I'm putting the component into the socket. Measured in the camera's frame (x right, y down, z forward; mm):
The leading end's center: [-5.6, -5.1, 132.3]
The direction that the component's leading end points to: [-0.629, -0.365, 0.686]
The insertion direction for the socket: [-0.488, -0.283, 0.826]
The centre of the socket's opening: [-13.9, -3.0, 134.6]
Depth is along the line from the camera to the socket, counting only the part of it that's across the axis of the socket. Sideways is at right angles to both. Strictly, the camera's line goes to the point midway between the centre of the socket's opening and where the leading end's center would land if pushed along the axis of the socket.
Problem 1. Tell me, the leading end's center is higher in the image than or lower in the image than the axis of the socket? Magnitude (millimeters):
6 mm higher
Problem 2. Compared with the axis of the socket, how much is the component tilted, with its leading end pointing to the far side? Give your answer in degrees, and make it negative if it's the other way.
-12
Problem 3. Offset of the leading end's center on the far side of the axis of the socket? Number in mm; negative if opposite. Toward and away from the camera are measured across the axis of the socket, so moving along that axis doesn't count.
4
